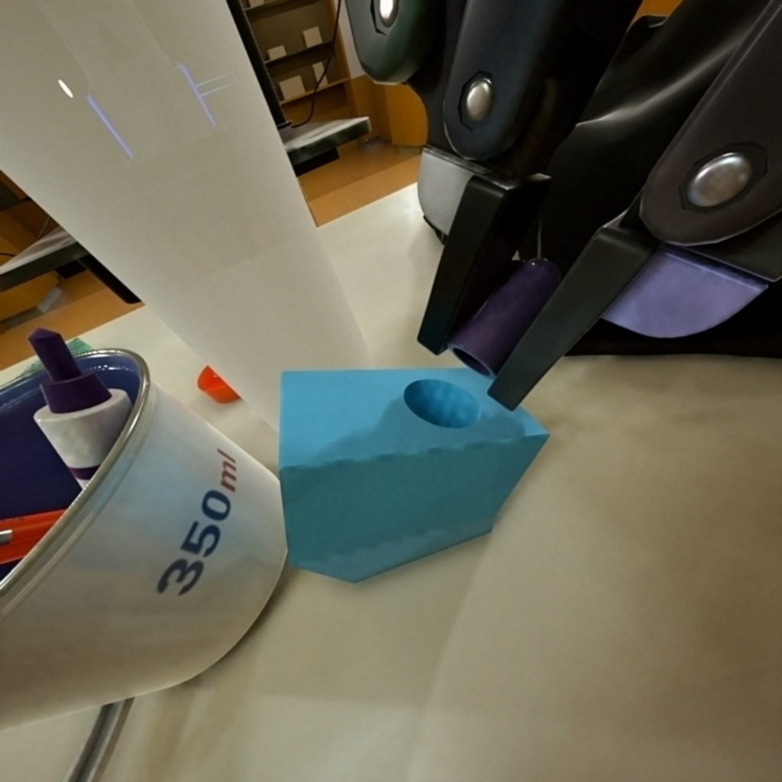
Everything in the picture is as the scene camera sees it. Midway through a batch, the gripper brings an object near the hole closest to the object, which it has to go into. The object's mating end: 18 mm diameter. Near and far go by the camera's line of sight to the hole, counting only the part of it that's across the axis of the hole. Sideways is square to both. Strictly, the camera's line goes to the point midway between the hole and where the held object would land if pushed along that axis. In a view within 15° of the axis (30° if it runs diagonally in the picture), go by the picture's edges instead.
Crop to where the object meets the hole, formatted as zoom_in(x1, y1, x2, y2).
zoom_in(320, 220, 610, 510)
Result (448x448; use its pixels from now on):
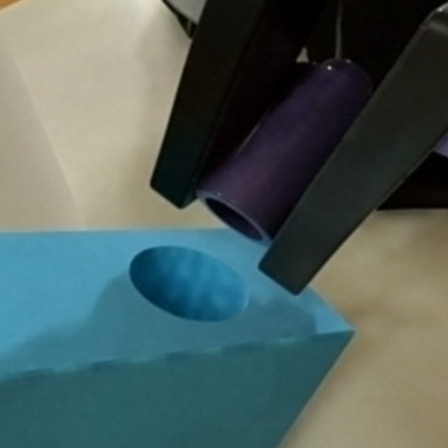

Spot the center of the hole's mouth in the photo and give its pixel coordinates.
(188, 279)

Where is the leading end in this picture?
(233, 219)

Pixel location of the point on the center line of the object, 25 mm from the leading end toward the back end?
(332, 95)

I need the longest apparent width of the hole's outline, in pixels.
124 px

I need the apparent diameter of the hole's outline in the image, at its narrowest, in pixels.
68 px

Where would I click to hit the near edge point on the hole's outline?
(174, 315)

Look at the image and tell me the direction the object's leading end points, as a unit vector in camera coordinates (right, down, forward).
[-0.62, 0.78, 0.04]

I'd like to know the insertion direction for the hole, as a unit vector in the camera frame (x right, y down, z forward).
[-0.16, 0.81, 0.57]

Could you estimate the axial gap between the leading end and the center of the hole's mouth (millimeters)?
13.2 mm

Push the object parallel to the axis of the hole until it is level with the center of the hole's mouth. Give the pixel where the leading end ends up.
(209, 283)

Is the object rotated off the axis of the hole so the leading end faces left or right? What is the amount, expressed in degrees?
Left, 18.7°

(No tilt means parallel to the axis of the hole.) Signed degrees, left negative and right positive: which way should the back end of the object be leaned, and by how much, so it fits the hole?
-18.7°

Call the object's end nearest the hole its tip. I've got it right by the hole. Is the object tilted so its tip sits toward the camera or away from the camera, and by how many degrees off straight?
Tip toward the camera, 37.3°

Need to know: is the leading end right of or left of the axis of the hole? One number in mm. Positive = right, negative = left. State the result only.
3.6

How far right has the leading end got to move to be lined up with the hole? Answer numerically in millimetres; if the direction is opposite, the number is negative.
-3.6
